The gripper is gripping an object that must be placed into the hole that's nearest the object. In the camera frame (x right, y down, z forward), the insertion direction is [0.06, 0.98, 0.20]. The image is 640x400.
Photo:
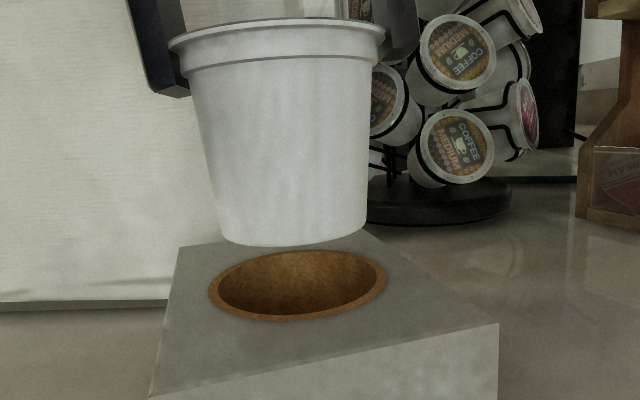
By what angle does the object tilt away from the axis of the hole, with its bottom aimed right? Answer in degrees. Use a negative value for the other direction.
1
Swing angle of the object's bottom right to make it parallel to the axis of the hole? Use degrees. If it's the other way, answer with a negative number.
-1
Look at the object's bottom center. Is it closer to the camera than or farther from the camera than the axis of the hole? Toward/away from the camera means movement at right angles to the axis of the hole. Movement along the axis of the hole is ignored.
Closer
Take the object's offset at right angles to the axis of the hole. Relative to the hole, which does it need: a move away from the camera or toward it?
away
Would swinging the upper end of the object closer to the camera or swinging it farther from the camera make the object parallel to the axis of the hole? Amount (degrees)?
1° closer
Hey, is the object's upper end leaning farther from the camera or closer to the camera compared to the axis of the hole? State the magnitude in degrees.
1° farther
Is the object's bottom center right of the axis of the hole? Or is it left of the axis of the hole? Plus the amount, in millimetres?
0.2 mm right
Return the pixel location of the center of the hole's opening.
(297, 277)
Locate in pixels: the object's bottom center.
(294, 226)
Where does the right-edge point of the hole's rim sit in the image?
(375, 270)
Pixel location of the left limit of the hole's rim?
(218, 284)
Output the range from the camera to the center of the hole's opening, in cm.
11.7 cm
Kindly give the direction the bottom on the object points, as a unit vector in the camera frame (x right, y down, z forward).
[0.07, 0.98, 0.18]
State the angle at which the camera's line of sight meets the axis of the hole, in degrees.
68
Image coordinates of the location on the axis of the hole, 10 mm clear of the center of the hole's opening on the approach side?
(295, 243)
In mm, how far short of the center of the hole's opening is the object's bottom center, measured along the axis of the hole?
15.8 mm
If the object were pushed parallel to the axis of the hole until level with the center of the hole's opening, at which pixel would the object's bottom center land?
(299, 284)
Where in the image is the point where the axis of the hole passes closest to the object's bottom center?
(293, 222)
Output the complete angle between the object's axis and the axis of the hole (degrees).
2
